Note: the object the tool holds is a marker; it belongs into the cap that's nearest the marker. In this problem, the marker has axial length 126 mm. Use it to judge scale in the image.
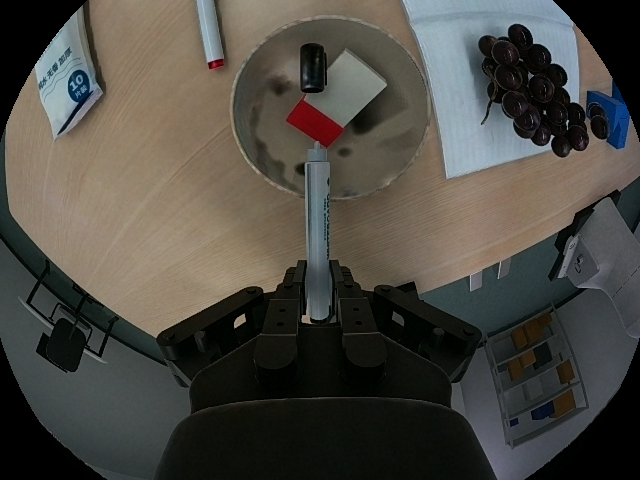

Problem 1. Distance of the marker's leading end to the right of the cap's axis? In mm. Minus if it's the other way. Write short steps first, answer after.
Leading end at [317, 141], cap at [312, 90]
Gap along the axis ≈ 32.6 mm
Pushed straight in, it lands at [316, 89]
Its miss has a component of 3.8 px to the right
Scale that way ≈ 1.67 px/mm
Offset = 3.8 / 1.67 = 2.3 mm
=> 2.3
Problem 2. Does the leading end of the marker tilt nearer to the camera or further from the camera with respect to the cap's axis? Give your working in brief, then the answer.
If it were straight, the marker would be seen about 87° from end-on
It's seen about 83° from end-on
Its tail end leans 87 - 83 = 4° nearer to the camera, so its leading end points further from the camera
=> further
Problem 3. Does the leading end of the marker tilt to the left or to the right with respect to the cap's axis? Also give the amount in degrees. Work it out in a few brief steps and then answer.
Leading end at [317, 141]
50 mm back along its center line: [317, 221]
If it were straight, that would be at [318, 220]
The difference has a component of 0.6 px to the left
At about 1.57 px/mm, that's 0.6 / 1.57 = 0.4 mm
Its tail end leans asin(0.4 / 50) = 0° that way
=> 0°
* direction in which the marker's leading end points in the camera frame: [-0.01, -0.95, -0.30]
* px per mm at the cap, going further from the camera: 0.4
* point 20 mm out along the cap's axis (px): [312, 121]
